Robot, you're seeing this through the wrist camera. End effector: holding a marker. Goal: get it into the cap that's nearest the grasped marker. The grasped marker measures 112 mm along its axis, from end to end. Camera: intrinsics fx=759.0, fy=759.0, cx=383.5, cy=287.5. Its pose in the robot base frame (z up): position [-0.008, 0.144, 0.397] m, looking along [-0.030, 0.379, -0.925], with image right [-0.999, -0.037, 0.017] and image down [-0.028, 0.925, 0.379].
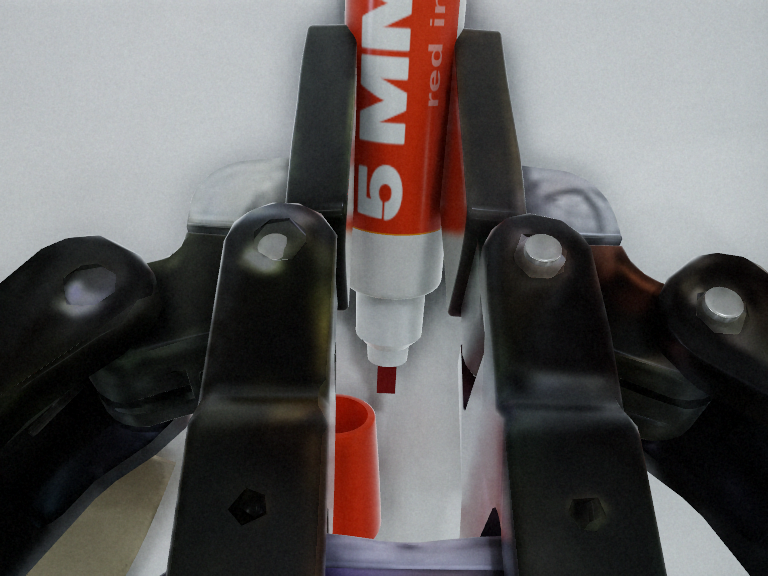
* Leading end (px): [385, 388]
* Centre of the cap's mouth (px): [333, 414]
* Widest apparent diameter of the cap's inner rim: 69 px
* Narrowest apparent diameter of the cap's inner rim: 37 px
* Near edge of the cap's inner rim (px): [331, 433]
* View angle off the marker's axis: 59.7°
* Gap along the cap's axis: 4.3 mm
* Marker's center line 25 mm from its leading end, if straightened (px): [391, 254]
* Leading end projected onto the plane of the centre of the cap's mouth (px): [384, 410]
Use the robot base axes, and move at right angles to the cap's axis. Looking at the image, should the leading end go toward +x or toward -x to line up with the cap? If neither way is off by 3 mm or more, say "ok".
+x
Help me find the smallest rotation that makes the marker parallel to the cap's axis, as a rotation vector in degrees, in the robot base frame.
[0, 0, 0]
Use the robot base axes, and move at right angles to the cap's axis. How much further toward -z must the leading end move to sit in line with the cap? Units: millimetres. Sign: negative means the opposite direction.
-1.7
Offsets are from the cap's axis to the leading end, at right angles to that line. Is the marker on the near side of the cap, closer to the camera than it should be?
No
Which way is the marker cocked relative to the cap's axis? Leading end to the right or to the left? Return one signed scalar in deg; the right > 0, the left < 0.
-0.4
